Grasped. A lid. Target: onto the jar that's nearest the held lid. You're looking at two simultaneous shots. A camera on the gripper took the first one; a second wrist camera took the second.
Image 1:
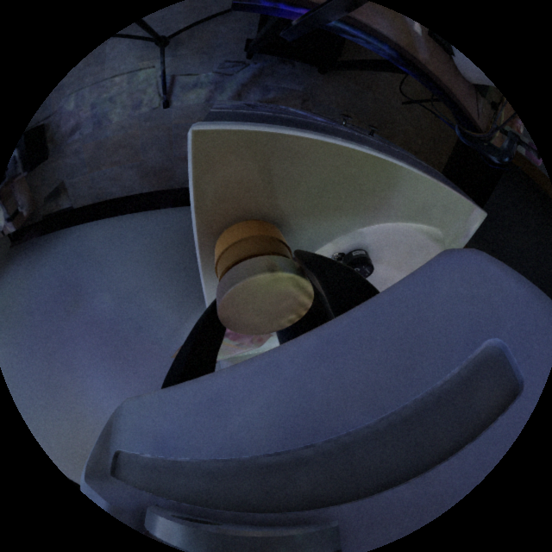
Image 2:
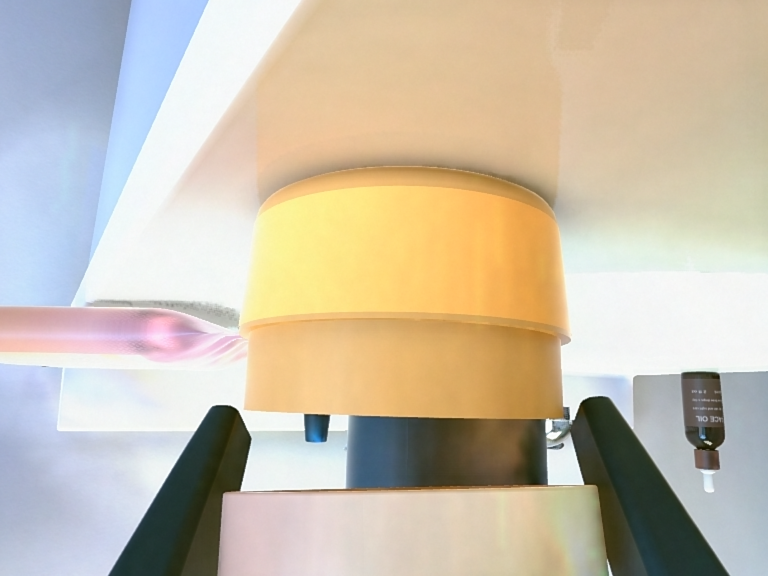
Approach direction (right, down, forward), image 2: [0.02, -0.98, 0.20]
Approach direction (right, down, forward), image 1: [-0.26, -0.77, 0.59]
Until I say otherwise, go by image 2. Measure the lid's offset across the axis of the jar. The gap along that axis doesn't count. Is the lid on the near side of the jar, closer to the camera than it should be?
Yes
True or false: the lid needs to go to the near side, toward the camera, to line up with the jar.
False
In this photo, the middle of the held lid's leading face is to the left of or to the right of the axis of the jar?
Right
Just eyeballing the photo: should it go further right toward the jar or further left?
It should go further left.
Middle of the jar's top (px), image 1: (258, 279)
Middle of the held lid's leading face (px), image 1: (262, 292)
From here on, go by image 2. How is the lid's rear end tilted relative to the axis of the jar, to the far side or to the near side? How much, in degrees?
Near side, 8°
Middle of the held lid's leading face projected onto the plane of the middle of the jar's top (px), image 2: (409, 413)
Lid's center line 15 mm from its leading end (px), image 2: (410, 570)
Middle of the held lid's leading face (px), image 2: (408, 488)
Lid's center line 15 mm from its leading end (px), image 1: (267, 307)
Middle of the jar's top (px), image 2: (401, 413)
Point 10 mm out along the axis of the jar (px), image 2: (400, 462)
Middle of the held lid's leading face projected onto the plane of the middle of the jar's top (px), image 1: (258, 277)
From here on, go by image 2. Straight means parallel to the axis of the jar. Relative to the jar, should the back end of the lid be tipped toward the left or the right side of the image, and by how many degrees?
Toward the left side, 3 degrees
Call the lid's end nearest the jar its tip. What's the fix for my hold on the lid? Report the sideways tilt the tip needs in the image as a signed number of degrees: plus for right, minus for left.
3°
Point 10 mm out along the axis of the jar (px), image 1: (260, 289)
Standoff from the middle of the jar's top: 14.8 mm
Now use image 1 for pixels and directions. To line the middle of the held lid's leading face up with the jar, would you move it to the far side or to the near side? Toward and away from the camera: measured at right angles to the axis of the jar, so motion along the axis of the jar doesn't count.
Far side
